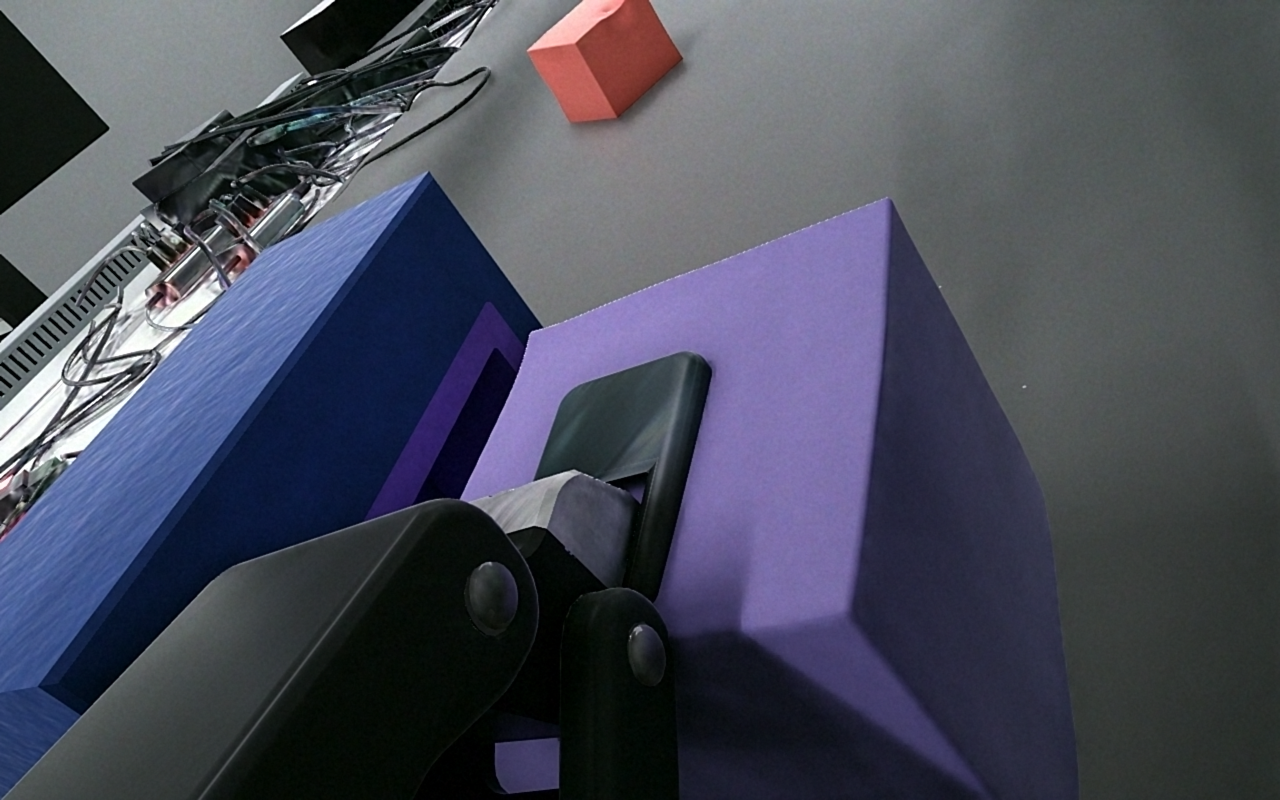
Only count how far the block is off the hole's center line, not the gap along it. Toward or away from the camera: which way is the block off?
Toward the camera
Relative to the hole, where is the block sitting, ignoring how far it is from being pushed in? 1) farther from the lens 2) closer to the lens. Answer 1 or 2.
2
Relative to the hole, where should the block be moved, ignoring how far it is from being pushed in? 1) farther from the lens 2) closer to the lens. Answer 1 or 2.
1
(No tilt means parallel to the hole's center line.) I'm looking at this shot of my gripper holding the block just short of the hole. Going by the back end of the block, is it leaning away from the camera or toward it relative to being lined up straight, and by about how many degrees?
Toward the camera, 3°
